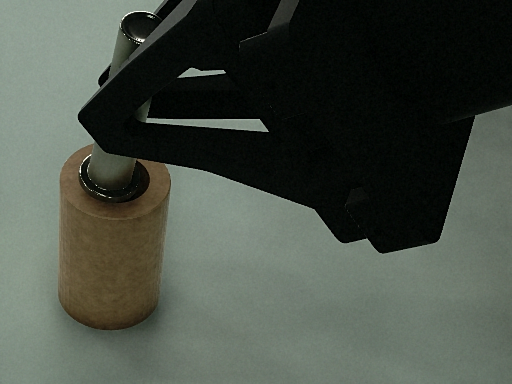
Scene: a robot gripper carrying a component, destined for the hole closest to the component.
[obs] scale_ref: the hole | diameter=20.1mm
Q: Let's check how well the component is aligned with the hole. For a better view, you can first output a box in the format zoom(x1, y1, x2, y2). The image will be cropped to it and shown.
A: zoom(30, 120, 170, 260)
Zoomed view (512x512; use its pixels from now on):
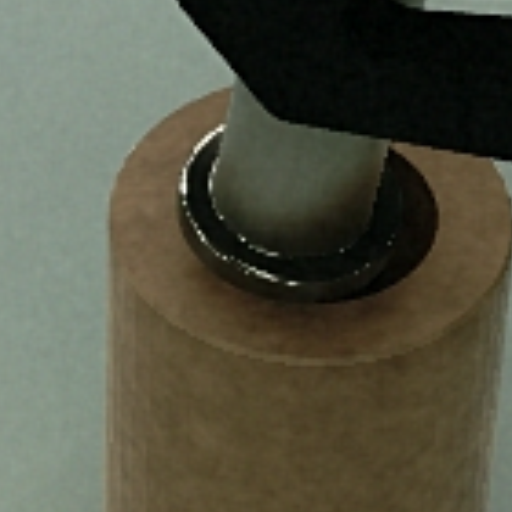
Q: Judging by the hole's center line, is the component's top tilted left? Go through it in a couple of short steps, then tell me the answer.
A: Leading end at (287,218)
10 mm back along its center line: (306,138)
If it were straight, that would be at (291,128)
The difference has a component of 14.8 px right
At about 12.82 px/mm, that's 14.8 / 12.82 = 1.2 mm
Its top leans asin(1.2 / 10) = 7° that way, so its leading end points left
=> No
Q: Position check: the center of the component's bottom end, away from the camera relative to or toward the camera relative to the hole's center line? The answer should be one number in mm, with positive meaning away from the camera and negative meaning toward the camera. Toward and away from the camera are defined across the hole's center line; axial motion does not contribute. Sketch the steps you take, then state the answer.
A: Leading end at (287,218), hole at (313,213)
Gap along the axis ≈ 1.4 mm
Pushed straight in, it lands at (286,231)
Its miss has a component of 19.1 px toward the camera
Scale that way ≈ 8.81 px/mm
Offset = 19.1 / 8.81 = 2.2 mm
=> -2.2
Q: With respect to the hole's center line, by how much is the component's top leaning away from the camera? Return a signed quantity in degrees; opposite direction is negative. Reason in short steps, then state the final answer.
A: If it were straight, the component would be seen about 45° from end-on
It's seen about 40° from end-on
Its top leans 45 - 40 = 5° toward the camera, so its leading end points away from the camera
=> -5
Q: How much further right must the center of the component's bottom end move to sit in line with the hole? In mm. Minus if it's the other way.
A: 2.1
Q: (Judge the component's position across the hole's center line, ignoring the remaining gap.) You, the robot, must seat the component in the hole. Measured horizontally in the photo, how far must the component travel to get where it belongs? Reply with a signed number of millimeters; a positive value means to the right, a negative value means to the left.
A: +2.1 mm
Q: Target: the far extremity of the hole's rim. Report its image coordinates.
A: (317,126)
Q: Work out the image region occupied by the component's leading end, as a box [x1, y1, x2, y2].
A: [175, 132, 397, 307]
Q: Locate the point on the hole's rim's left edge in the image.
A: (187,206)
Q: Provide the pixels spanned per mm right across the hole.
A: 12.5
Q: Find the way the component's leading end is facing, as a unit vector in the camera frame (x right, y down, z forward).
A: [-0.23, 0.62, 0.75]
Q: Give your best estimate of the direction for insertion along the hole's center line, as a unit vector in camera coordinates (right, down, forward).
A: [-0.11, 0.70, 0.70]
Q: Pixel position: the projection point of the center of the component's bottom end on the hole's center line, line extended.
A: (313,200)
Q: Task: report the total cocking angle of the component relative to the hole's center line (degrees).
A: 8°
